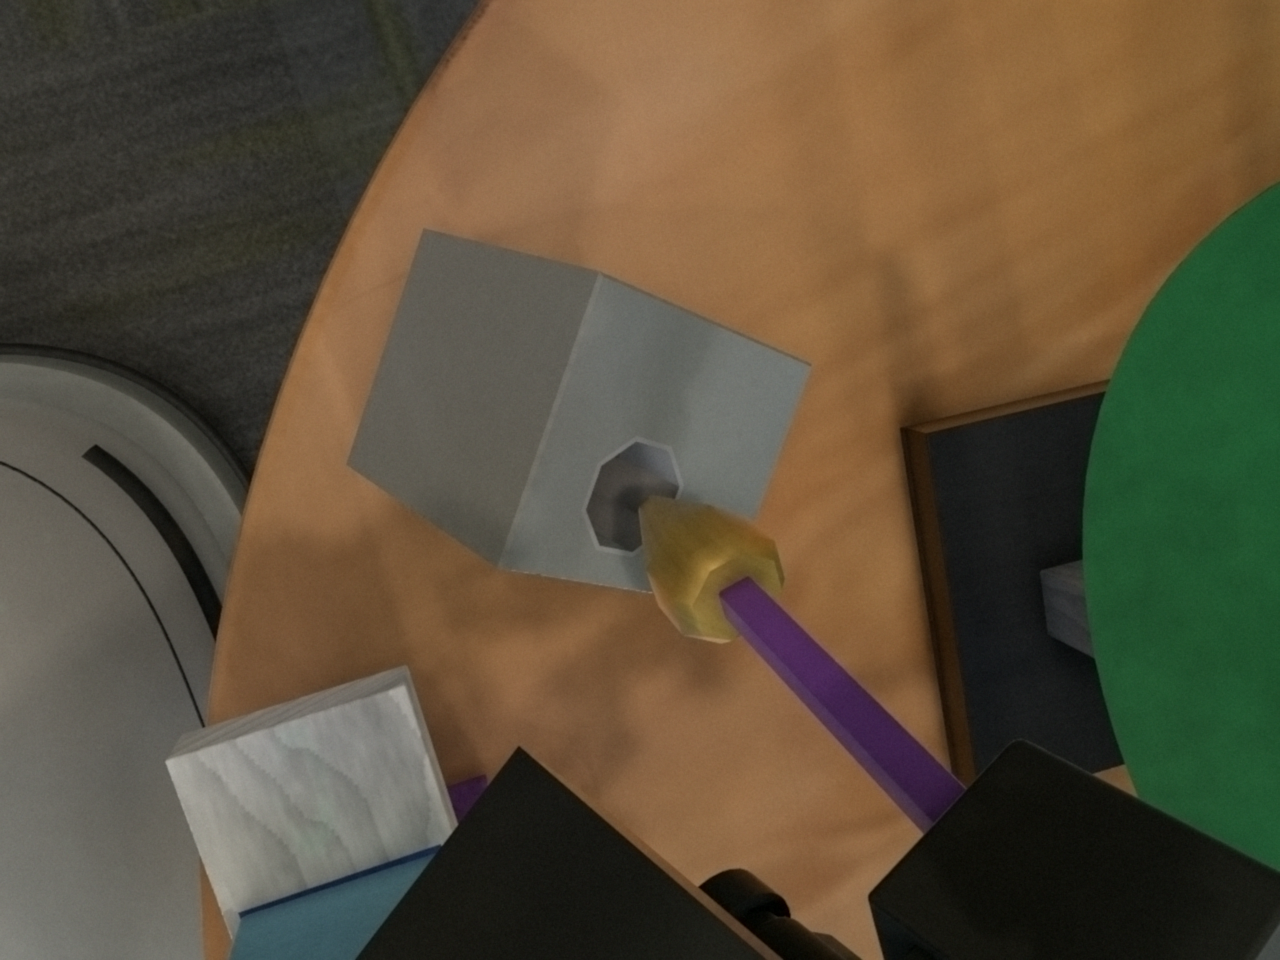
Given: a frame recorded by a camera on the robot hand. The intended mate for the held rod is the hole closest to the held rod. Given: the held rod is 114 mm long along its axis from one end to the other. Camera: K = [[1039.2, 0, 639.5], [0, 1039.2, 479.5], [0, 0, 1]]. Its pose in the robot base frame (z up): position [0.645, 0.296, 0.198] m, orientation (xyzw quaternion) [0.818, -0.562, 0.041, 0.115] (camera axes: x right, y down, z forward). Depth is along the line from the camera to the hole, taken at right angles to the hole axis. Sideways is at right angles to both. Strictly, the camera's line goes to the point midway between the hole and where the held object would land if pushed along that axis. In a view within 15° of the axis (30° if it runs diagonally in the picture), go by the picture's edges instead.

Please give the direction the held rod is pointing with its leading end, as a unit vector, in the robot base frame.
[0.18, 0.32, -0.93]
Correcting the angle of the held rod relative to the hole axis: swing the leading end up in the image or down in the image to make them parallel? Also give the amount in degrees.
12° down
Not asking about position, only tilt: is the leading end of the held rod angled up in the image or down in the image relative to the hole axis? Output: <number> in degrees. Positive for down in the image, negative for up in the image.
-12
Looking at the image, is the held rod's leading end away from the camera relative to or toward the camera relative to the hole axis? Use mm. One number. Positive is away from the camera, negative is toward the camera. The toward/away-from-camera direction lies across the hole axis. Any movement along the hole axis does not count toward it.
0.5
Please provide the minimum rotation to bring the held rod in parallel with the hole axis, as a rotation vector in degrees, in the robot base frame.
[10, 9, 5]
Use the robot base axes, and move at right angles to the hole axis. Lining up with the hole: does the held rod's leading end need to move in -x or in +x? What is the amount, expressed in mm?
0.2 mm +x
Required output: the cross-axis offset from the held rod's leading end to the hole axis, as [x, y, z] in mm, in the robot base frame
[0.2, 0.4, 0.3]
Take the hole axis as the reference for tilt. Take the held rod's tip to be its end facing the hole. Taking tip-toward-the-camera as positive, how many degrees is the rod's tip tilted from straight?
-9 degrees
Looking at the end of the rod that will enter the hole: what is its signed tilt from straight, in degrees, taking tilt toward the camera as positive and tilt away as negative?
-9°
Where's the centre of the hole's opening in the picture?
[634, 497]
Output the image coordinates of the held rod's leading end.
[650, 506]
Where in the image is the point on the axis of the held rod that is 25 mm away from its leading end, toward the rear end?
[752, 612]
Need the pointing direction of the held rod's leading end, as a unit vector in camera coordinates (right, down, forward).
[-0.41, -0.41, 0.81]
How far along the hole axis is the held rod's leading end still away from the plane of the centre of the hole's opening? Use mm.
2.7 mm
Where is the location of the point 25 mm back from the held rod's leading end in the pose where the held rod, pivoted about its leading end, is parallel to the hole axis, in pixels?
[799, 580]
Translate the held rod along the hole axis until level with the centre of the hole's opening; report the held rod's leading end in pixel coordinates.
[636, 500]
